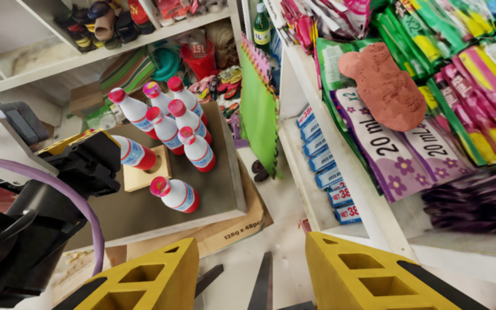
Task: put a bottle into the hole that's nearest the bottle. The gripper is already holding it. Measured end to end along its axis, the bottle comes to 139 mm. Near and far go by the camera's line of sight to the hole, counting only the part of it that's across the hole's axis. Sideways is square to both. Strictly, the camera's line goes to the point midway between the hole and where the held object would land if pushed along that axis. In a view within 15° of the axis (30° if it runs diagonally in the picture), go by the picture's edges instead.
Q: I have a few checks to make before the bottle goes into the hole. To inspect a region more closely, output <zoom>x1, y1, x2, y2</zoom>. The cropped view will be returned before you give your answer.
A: <zoom>100, 100, 200, 200</zoom>
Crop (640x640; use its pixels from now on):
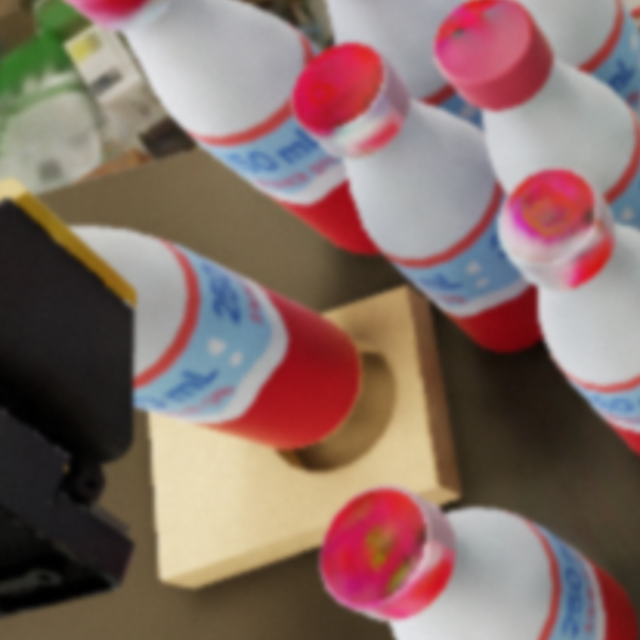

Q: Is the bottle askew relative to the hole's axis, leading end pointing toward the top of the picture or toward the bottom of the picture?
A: Up

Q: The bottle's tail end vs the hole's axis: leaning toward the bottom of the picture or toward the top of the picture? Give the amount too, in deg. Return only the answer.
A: 4° down

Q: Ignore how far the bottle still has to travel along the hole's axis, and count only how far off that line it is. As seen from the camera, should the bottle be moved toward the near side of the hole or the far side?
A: near

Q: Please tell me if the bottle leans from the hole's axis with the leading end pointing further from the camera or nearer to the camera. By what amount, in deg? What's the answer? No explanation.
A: 3° further

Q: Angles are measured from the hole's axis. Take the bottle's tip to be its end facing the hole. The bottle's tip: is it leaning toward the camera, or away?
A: away

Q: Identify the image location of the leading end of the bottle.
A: (303, 384)

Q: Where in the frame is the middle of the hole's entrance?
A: (331, 404)

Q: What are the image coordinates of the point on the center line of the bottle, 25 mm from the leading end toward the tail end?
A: (255, 365)

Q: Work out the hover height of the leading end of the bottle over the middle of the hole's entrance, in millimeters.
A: 4

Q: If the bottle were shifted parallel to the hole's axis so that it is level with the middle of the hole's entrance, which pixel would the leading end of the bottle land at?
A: (311, 388)

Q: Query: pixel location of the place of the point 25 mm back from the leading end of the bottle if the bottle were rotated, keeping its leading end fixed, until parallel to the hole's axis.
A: (255, 359)
